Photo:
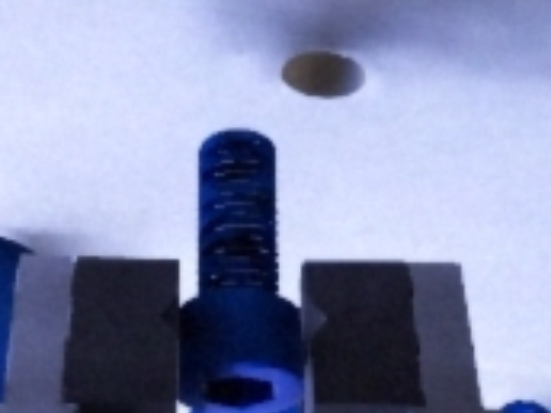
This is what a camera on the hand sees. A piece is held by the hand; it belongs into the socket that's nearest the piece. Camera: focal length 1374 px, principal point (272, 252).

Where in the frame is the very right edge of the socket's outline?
(365, 80)

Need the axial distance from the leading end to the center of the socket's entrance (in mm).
9 mm

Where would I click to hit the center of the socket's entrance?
(323, 76)

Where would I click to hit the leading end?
(236, 148)

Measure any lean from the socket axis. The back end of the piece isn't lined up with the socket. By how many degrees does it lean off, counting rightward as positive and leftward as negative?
+5.9°

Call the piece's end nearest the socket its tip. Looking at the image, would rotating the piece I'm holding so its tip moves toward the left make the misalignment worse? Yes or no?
Yes

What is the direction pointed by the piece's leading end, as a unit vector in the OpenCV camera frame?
[-0.02, -0.86, 0.52]

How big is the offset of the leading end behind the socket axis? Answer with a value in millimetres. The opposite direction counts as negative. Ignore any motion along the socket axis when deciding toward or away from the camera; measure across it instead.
1

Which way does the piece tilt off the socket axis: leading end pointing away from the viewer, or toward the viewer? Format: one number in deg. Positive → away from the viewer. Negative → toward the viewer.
6.7

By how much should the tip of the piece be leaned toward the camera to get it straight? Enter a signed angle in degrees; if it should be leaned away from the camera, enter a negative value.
6.7°

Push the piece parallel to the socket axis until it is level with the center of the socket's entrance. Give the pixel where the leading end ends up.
(245, 72)
